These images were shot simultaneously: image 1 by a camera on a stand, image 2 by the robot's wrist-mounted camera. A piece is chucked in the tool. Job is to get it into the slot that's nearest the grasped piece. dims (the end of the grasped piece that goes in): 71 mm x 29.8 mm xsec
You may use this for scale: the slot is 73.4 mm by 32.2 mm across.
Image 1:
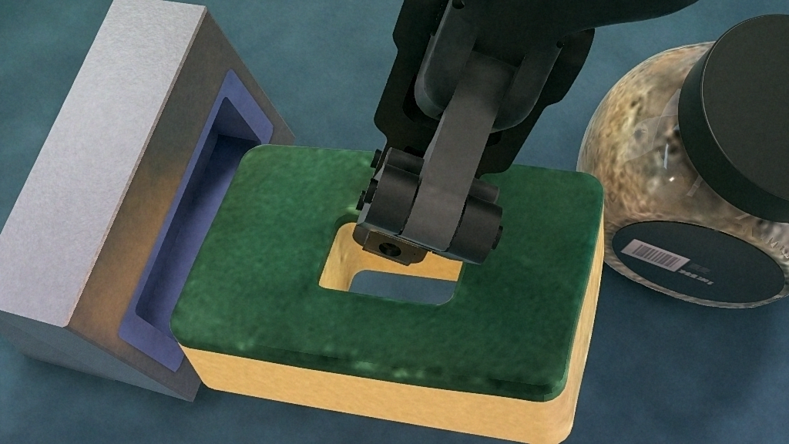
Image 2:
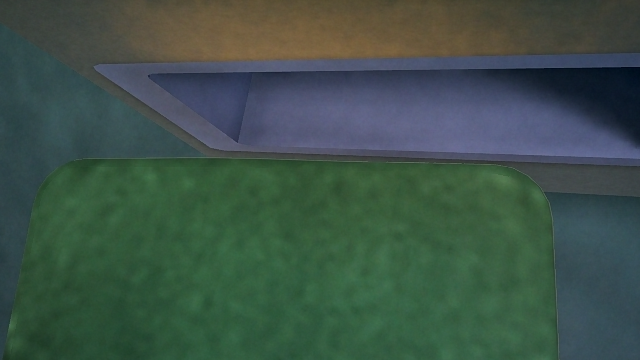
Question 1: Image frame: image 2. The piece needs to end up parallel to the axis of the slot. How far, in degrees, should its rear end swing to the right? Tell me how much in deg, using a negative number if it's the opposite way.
-6

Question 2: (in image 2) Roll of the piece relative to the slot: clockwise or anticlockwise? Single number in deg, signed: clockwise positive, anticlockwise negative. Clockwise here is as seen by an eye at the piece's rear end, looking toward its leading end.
+14

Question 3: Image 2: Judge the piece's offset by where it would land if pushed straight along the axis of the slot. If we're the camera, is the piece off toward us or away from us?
away from us

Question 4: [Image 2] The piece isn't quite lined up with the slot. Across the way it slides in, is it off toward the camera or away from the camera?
away

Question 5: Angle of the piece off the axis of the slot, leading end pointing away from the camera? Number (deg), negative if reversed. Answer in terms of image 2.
+1

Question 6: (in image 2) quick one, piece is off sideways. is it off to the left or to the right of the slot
to the left

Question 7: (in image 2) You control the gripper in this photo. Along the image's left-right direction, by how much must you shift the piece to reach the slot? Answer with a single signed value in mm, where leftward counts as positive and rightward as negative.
-12.3 mm

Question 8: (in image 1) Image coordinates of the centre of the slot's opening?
(203, 221)

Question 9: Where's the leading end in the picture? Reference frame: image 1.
(221, 259)

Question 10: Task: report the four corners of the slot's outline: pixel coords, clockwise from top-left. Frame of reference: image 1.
(225, 94), (262, 143), (181, 345), (132, 312)

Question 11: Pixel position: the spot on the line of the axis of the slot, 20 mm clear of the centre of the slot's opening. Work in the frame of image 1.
(259, 233)

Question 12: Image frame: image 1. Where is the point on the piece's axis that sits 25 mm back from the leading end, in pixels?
(297, 269)

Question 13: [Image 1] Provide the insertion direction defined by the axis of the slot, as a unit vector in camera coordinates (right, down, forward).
[-0.92, -0.19, 0.34]

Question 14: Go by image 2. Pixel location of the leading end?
(302, 186)

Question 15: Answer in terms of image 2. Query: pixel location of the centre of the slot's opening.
(396, 115)

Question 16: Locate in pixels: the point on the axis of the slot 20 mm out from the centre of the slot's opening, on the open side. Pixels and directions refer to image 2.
(376, 242)

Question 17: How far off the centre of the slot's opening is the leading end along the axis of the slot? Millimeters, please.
13.1 mm

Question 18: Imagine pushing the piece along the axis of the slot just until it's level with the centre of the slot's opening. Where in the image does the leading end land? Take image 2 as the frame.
(317, 105)

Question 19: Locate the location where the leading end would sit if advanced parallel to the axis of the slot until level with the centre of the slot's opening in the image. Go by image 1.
(184, 250)

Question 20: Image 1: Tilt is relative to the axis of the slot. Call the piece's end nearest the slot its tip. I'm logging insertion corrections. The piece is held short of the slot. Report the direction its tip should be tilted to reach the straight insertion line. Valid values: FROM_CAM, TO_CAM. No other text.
FROM_CAM
